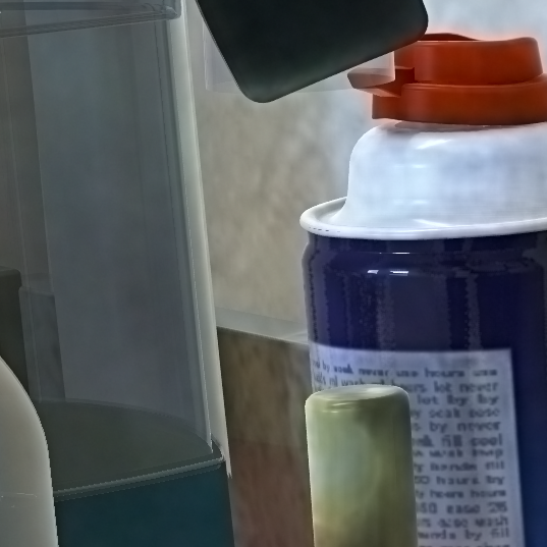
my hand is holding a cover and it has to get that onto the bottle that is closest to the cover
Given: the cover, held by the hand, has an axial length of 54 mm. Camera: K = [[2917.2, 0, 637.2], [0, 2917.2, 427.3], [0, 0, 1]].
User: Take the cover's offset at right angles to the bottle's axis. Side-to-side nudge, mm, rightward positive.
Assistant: 3 mm

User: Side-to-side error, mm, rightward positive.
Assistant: -3 mm

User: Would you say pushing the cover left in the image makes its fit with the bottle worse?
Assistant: Yes

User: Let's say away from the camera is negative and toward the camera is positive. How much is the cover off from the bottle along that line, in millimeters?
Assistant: +3 mm
